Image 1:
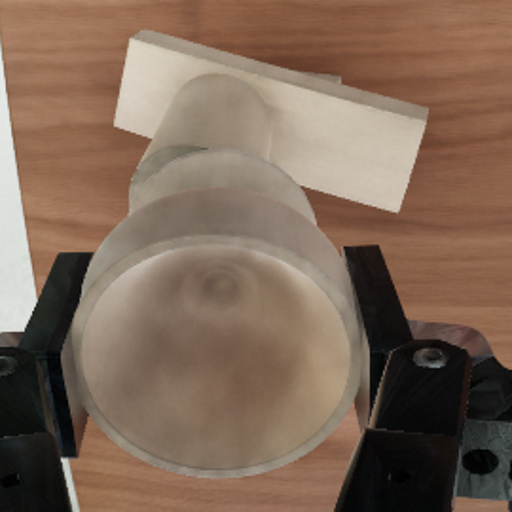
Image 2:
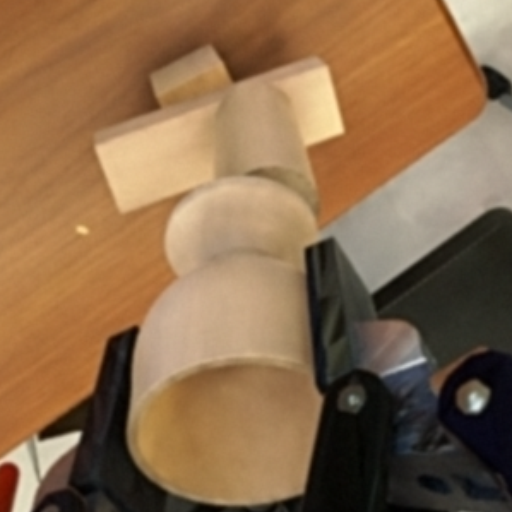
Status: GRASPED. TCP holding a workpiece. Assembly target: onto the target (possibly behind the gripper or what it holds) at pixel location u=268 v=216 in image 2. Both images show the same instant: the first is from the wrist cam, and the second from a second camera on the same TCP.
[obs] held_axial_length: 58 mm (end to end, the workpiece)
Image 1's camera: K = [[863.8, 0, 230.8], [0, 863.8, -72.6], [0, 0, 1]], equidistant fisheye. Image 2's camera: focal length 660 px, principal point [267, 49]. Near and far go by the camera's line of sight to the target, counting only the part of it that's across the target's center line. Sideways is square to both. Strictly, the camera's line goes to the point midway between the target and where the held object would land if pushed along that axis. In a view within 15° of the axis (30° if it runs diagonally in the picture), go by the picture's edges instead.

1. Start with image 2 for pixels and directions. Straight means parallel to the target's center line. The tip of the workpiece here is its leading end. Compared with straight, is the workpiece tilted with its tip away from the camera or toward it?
It's tilted with its tip toward the camera.
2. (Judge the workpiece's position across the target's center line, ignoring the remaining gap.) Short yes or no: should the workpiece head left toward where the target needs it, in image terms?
No
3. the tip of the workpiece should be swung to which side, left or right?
left
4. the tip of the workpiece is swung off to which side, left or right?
right
